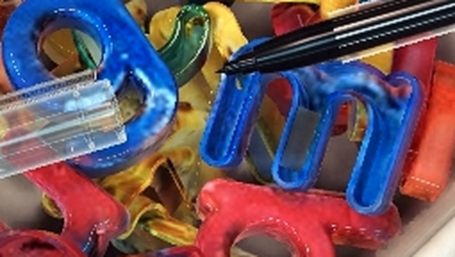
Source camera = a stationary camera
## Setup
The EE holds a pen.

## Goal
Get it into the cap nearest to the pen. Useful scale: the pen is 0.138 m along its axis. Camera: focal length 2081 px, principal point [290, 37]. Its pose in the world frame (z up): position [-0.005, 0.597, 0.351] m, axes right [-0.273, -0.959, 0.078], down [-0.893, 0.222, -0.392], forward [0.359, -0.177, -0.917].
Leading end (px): [213, 73]
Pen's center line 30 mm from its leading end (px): [398, 19]
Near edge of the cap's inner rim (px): [115, 110]
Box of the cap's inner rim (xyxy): [109, 85, 124, 134]
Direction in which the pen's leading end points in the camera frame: [-0.96, 0.28, -0.03]
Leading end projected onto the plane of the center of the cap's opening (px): [112, 103]
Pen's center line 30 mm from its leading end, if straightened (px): [398, 18]

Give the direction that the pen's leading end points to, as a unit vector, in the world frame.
[0.01, 0.99, -0.16]

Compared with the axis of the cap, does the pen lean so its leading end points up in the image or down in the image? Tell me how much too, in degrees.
0°

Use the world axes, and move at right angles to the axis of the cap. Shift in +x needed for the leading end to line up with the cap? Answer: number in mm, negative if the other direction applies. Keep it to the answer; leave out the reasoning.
0.4

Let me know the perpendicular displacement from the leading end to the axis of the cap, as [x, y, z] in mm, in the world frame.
[0.4, -0.7, -4.3]

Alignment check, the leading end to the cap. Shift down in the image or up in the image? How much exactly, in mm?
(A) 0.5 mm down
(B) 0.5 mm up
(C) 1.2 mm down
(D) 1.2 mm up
C

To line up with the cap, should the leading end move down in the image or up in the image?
Down

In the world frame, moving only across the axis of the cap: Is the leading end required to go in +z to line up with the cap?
No

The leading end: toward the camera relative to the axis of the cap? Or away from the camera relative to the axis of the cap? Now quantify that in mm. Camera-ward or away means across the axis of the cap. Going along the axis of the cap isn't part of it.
Can't tell exactly from this view: probably between 11.0 mm toward and 6.0 mm away. A closer look or another angle would help.
